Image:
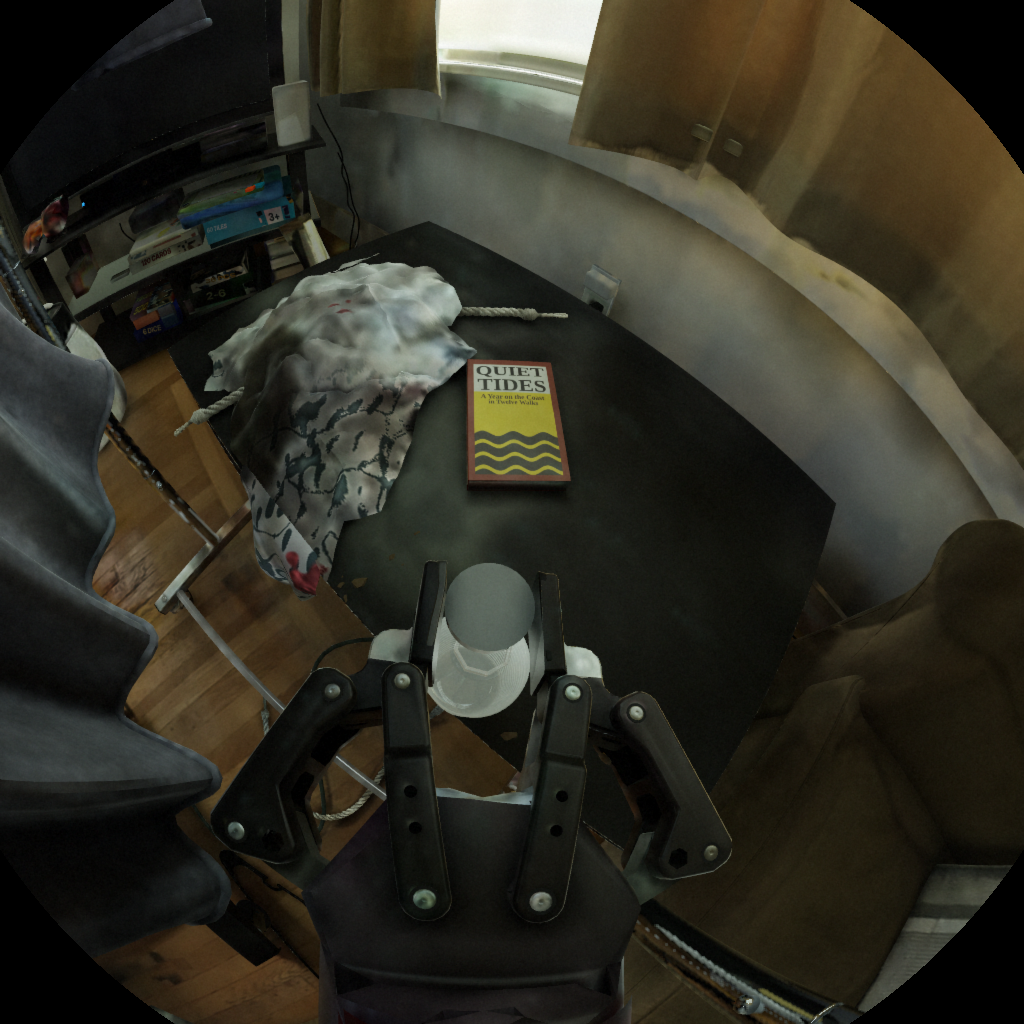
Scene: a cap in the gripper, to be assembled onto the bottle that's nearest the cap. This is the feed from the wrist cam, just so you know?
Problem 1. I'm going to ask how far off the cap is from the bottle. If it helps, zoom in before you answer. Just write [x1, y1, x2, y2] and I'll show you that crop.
[410, 540, 570, 700]
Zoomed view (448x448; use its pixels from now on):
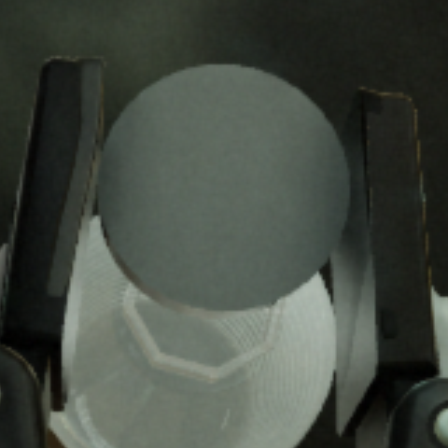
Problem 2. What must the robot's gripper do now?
Tilt the cap's rear end 4 deg up in the image, pivoting on its leading end. Move the cap 1.4 mm right and 7.0 mm down in the image. Then guide it straight on.
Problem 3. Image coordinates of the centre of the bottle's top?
(206, 296)
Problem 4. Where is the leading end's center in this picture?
(216, 203)
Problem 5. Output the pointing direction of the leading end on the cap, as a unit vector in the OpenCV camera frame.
[-0.14, 0.40, 0.91]
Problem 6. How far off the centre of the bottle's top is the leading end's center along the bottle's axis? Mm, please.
Hard to tell when looking along the axis: roughly 25 to 44 mm. A side view would settle it.
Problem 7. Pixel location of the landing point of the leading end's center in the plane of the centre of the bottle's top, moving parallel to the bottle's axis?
(197, 249)
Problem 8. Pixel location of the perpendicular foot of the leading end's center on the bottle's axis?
(226, 258)
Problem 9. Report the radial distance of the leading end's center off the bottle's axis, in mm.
7.2
